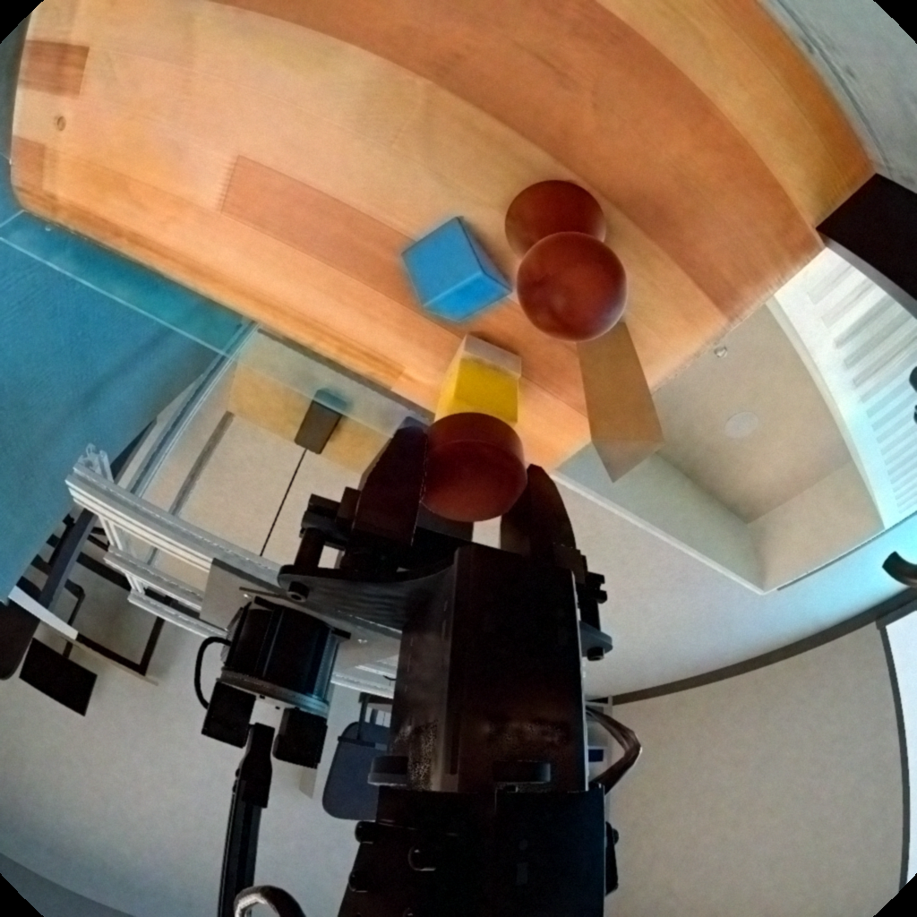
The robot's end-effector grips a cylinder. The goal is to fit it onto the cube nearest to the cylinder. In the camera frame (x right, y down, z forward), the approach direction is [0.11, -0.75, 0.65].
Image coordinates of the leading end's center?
[470, 455]

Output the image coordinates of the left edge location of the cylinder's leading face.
[416, 450]

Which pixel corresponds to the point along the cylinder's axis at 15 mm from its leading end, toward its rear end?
[469, 482]

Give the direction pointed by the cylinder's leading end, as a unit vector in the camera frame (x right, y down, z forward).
[0.04, -0.65, 0.76]

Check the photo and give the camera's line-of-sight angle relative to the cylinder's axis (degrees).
40°

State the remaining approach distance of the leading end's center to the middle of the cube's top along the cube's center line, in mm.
16 mm

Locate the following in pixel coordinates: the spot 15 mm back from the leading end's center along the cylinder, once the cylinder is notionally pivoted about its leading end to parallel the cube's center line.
[466, 486]

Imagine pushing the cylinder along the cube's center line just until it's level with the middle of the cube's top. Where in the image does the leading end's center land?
[473, 425]

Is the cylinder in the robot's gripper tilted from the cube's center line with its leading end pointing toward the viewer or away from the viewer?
Away

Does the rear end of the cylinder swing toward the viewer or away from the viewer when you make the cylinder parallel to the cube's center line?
Away

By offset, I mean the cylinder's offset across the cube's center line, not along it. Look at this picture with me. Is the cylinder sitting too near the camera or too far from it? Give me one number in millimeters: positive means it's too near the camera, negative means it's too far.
+5 mm

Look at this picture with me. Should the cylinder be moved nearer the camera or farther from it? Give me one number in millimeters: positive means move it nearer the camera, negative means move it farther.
-5 mm

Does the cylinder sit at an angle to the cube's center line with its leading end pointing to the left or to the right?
Left

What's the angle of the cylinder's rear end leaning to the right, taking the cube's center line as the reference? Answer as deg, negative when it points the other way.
3
